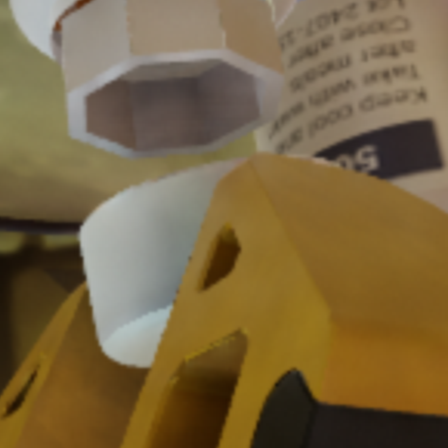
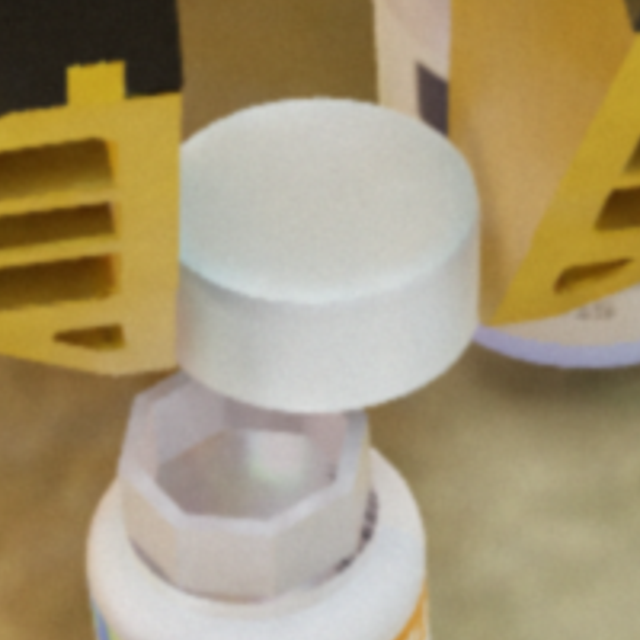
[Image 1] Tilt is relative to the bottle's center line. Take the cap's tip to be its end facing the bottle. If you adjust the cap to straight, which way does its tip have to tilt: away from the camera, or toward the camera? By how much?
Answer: Away from the camera, 6 degrees

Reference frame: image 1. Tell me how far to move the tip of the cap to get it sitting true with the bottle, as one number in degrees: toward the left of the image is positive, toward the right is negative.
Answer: -4°

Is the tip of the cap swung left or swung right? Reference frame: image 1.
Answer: It's swung left.

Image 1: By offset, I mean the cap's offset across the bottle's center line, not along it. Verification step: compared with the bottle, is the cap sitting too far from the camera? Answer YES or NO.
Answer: YES

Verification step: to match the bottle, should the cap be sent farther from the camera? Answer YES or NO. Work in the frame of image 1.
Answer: NO

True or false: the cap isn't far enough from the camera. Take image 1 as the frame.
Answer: False

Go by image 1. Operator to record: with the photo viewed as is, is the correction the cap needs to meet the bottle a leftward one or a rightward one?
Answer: Leftward

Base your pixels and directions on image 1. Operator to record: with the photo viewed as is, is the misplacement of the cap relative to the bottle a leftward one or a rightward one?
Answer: Rightward
